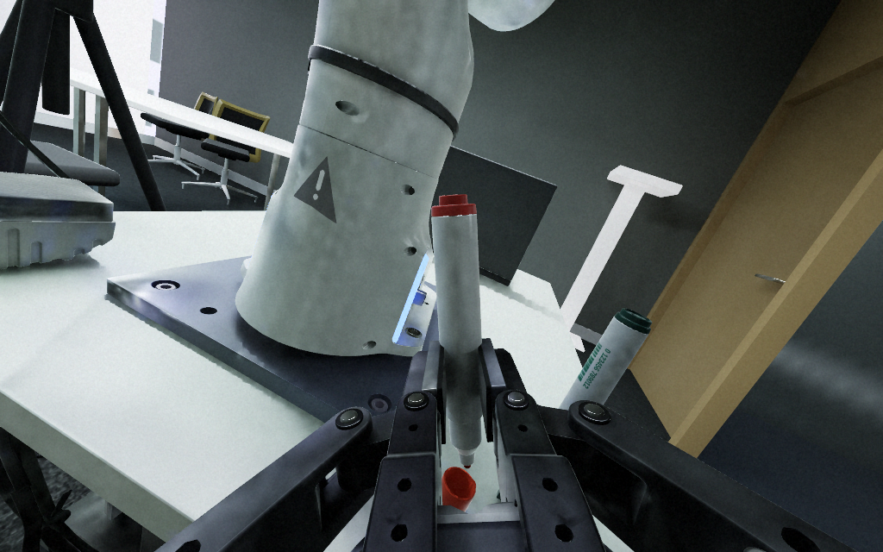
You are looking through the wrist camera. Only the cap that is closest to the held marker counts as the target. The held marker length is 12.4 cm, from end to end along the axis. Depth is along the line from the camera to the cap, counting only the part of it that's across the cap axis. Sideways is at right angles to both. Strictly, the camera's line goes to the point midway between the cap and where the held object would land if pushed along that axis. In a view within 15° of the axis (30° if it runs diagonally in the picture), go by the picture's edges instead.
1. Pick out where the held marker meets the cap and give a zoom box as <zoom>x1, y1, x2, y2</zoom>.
<zoom>390, 410, 510, 530</zoom>
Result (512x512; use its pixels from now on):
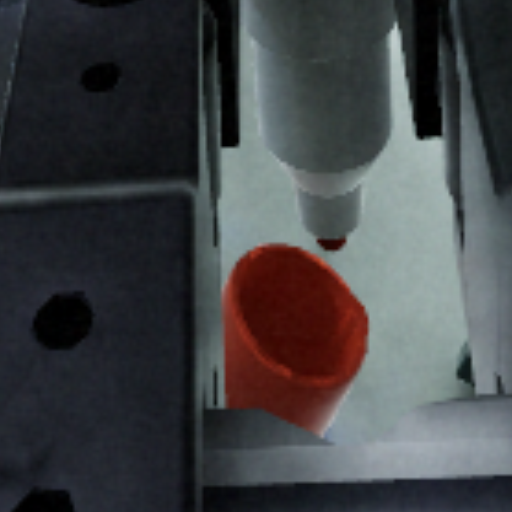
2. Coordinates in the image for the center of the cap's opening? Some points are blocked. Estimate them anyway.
(298, 311)
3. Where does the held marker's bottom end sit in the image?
(331, 245)
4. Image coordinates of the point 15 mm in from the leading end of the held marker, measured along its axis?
(325, 128)
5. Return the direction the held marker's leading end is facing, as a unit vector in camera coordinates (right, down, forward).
[0.06, 0.97, 0.22]
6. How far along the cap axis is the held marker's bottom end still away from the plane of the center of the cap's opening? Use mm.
10.2 mm
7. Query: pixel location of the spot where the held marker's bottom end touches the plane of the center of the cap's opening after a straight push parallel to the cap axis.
(298, 311)
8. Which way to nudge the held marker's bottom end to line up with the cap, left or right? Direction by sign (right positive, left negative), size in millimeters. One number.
0.1
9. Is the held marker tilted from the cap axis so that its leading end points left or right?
right
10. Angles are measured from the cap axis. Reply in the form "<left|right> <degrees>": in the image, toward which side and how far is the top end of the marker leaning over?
left 23
